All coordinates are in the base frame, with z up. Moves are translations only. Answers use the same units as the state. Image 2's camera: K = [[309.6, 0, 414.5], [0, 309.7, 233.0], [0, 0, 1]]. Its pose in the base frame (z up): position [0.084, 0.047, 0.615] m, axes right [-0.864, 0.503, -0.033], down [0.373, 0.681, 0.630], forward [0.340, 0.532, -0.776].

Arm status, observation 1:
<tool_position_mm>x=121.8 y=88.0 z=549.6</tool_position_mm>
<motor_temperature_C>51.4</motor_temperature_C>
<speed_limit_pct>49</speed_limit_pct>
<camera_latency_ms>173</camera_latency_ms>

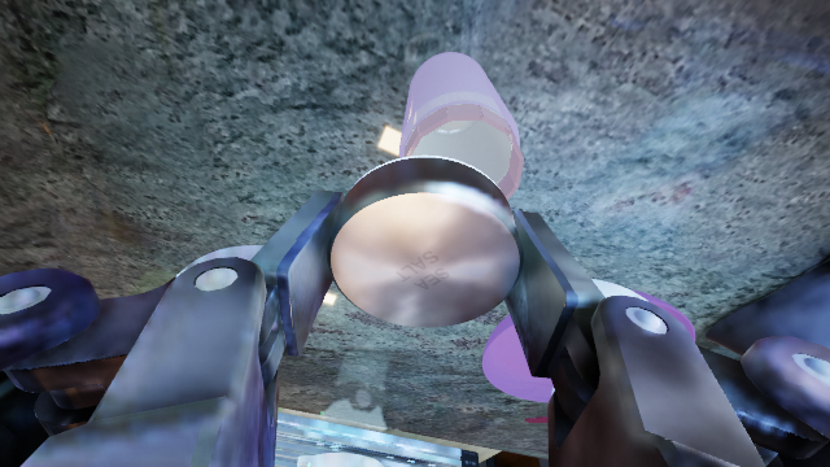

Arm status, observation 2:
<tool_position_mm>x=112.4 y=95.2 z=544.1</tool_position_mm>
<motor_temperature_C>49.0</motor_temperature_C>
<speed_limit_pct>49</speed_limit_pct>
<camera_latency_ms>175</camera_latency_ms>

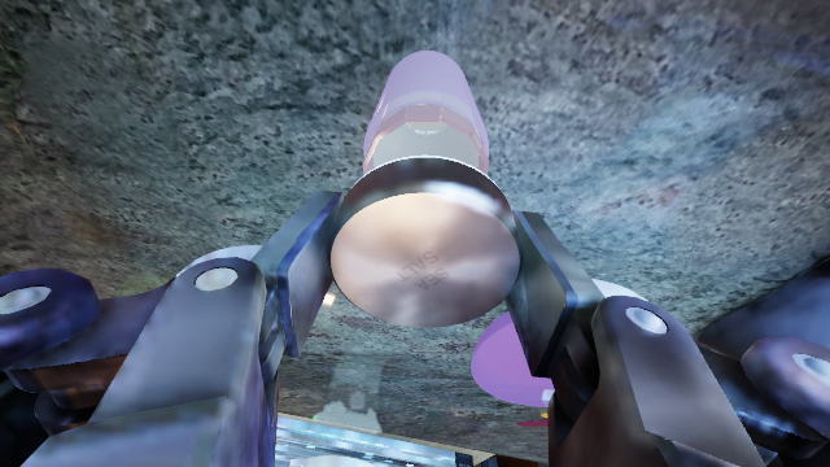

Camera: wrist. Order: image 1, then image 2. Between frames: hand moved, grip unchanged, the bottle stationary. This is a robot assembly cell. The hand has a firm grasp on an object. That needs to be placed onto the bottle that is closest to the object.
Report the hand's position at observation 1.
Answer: x=121.8 y=88.0 z=549.6
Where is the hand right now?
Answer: x=112.4 y=95.2 z=544.1
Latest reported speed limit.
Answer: 49%
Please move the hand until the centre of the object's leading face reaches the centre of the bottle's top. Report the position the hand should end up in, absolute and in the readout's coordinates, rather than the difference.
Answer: x=110.1 y=91.2 z=522.7
